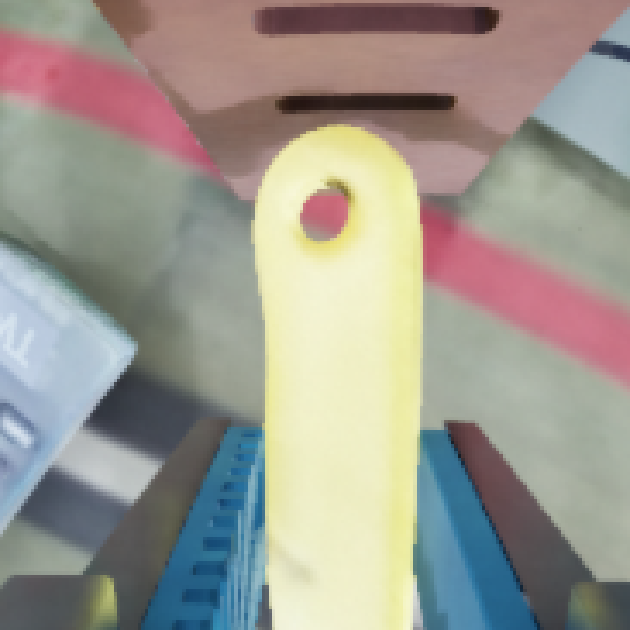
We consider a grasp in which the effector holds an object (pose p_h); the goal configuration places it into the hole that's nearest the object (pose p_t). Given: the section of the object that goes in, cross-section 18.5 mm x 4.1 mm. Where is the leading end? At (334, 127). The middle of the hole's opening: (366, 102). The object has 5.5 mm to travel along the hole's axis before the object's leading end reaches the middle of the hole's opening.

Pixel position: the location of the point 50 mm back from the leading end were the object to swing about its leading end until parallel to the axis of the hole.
(348, 569)
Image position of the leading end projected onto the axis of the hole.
(367, 144)
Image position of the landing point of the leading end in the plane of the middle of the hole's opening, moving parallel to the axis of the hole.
(333, 82)
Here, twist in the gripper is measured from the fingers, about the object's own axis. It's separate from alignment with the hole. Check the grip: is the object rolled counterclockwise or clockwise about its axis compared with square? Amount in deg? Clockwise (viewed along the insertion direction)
counterclockwise, 22.3°
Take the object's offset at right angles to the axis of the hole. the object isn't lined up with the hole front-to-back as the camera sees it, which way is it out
forward, toward the camera
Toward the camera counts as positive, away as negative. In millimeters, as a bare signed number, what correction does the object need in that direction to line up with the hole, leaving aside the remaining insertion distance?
-8
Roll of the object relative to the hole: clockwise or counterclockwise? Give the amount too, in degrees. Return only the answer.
counterclockwise, 21.8°
